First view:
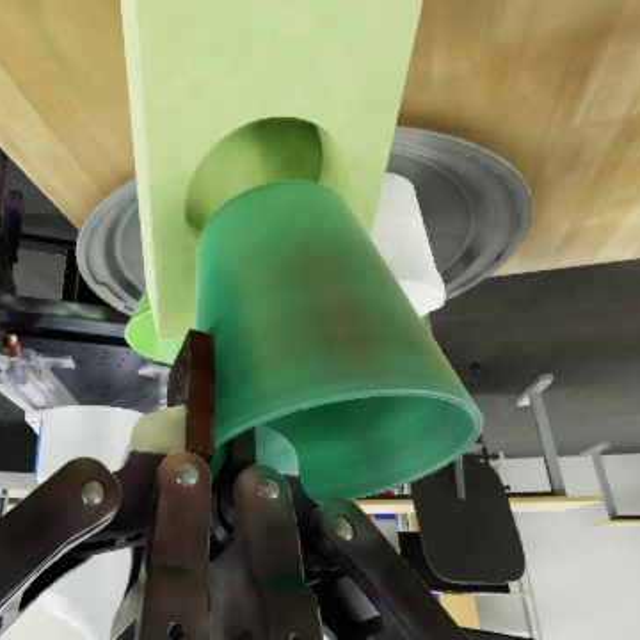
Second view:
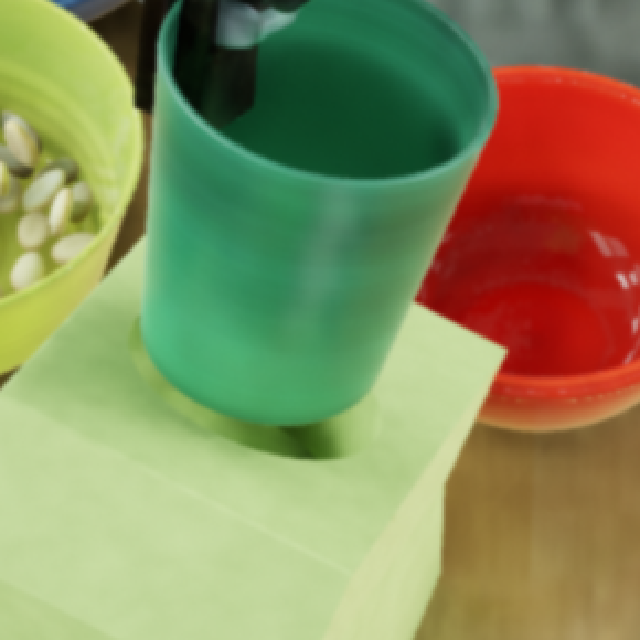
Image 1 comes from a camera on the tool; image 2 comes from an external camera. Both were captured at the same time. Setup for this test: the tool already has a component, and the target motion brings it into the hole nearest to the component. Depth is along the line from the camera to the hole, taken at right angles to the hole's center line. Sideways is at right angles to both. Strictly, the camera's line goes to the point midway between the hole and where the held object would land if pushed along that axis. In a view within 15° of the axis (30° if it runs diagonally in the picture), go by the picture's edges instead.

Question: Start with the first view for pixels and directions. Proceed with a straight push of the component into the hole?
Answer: Not yet. Tilt the component's rear end 12° right and 9° closer to the camera, pivoting on its leading end. Shift the component 5.1 mm right and 6.1 mm closer to the camera. Then push it straight in.
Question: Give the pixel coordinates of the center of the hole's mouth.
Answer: x=268, y=203
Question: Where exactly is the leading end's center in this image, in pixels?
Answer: x=274, y=240
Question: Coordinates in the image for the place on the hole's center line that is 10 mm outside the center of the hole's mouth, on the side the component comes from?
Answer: x=276, y=216
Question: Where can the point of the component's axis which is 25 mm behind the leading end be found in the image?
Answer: x=289, y=294
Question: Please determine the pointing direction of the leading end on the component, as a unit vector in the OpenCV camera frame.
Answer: [-0.11, -0.80, 0.59]
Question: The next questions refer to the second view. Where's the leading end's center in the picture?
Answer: x=260, y=345
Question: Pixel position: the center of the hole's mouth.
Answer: x=255, y=378
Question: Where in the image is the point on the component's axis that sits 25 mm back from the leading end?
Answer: x=280, y=265
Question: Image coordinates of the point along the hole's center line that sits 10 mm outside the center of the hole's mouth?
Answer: x=271, y=344
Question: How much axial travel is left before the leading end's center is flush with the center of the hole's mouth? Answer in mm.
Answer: 12.6 mm
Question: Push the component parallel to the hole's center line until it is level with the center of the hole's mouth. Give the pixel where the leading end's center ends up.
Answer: x=241, y=389
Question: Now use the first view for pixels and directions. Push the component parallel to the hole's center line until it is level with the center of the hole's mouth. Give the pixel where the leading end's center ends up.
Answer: x=263, y=223
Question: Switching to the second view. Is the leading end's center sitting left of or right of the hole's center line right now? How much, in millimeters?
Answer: 2.1 mm left
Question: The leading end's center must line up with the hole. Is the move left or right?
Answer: Right
